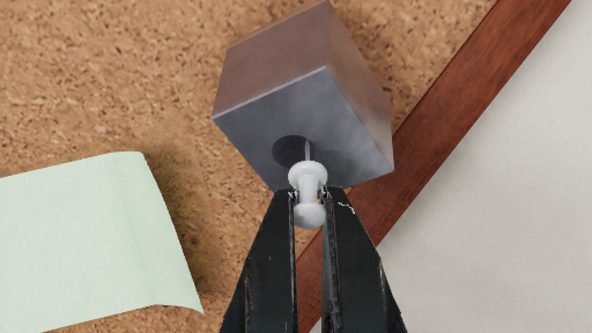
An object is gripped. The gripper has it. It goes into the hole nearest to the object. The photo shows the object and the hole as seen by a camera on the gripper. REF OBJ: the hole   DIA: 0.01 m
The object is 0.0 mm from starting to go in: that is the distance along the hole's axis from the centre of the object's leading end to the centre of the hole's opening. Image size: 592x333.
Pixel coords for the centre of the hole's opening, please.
(294, 152)

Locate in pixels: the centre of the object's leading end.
(307, 138)

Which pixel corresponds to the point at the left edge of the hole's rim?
(271, 150)

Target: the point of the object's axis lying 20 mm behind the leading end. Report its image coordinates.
(308, 205)

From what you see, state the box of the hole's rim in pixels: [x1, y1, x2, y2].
[271, 135, 316, 168]

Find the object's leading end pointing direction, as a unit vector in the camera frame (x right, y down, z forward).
[0.00, -0.68, 0.73]

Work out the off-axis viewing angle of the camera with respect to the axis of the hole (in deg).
41.8°

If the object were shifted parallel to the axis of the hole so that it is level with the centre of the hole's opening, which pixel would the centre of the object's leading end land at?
(307, 137)

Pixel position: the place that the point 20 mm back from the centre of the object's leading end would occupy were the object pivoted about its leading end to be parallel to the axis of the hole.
(302, 205)

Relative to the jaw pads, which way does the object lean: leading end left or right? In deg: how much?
right, 1.3°

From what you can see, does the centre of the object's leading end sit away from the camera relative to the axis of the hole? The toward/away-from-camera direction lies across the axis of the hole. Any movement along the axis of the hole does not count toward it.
no

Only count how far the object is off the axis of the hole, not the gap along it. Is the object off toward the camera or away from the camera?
toward the camera

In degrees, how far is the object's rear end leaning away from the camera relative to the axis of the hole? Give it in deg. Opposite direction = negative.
-0.3

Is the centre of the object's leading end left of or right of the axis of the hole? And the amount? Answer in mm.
right, 2.6 mm

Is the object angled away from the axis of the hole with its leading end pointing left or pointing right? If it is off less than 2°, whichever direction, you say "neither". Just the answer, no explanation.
left

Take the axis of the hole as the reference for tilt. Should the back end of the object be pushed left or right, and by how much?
Left, 3.3°
